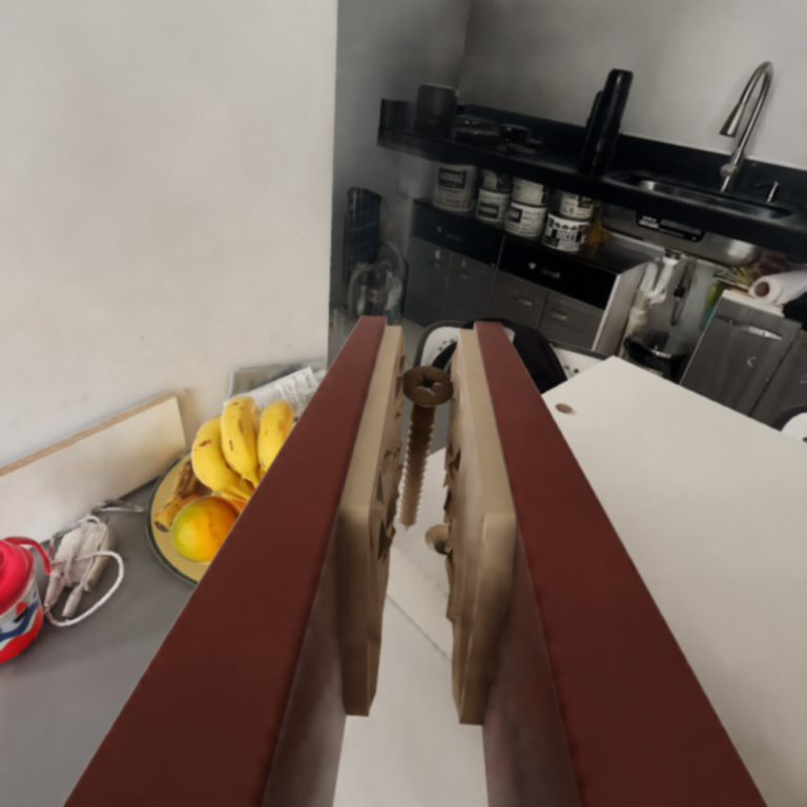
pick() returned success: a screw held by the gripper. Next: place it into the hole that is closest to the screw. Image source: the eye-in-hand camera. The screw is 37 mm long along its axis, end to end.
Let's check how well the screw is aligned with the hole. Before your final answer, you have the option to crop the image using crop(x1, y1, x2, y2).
crop(290, 380, 520, 610)
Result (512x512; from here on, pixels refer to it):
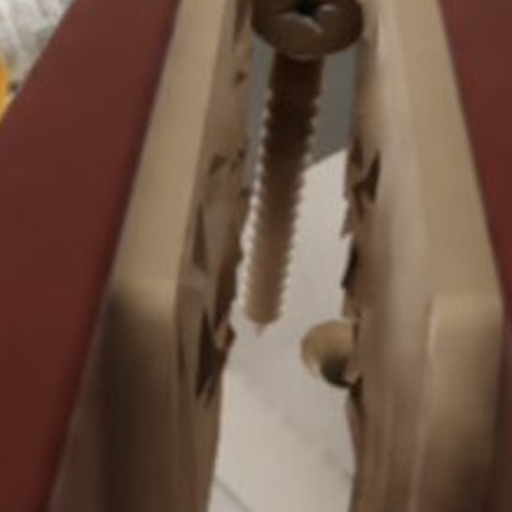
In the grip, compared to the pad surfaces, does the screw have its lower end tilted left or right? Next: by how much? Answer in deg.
4° left
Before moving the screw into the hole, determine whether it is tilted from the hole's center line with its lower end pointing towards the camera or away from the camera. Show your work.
If it were straight, the screw would be seen about 42° from end-on
It's seen about 31° from end-on
Its back end leans 42 - 31 = 11° towards the camera, so its lower end points away from the camera
Final answer: away
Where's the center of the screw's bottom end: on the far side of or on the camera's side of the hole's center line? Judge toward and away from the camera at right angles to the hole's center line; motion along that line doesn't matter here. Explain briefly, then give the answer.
Lower end at (257, 337), hole at (344, 354)
Gap along the axis ≈ 3.7 mm
Pushed straight in, it lands at (252, 367)
Its miss has a component of 32.5 px towards the camera
Scale that way ≈ 9.16 px/mm
Offset = 32.5 / 9.16 = 3.5 mm
Final answer: camera's side
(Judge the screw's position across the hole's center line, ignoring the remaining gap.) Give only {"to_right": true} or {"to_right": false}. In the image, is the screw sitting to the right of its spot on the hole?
{"to_right": false}
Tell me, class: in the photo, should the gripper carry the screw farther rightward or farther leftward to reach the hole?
It should carry it farther rightward.
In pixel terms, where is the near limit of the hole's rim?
(340, 384)
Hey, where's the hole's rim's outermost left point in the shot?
(306, 346)
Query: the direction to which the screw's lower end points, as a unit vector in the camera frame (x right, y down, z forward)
[-0.08, 0.71, 0.70]
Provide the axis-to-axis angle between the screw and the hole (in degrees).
11
